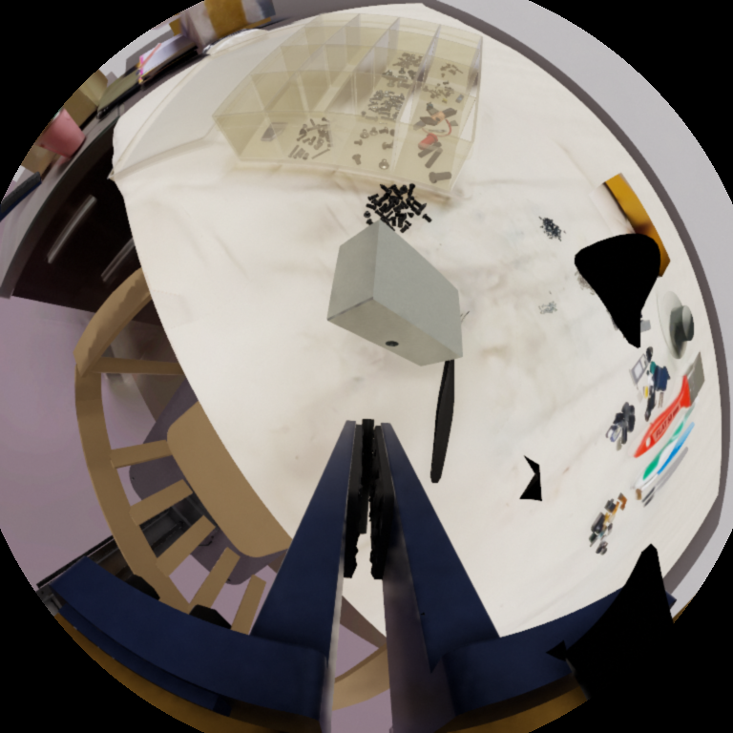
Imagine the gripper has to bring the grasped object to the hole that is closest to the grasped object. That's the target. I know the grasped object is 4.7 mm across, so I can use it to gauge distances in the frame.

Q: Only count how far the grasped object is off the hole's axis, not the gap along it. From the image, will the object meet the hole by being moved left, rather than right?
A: No
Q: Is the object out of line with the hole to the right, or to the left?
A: left
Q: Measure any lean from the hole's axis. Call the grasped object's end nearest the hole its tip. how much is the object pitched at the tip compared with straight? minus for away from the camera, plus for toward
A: +4°
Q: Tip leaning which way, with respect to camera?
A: Toward the camera.
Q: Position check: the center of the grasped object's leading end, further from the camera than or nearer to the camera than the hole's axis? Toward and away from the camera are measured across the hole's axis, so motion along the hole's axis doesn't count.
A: nearer
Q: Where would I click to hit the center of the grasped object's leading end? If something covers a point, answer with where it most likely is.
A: (368, 419)
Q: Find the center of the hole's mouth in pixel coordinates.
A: (391, 343)
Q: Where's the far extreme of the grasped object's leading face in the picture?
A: (368, 419)
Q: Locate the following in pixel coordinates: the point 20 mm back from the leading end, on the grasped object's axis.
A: (364, 470)
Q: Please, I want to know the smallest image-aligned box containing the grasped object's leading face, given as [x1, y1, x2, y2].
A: [362, 418, 374, 419]
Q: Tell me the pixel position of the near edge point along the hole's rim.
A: (392, 340)
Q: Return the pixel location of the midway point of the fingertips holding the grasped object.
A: (365, 456)
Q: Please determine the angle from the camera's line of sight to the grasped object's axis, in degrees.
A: 86
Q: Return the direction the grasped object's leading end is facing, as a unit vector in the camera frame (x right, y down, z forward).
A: [0.07, -0.97, 0.25]
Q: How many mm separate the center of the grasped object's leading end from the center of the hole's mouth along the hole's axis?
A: 33 mm
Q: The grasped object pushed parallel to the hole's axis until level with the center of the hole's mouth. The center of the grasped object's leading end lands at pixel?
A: (374, 339)
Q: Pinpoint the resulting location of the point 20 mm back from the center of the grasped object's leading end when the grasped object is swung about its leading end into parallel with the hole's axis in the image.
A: (363, 471)
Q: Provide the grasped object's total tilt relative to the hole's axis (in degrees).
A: 4
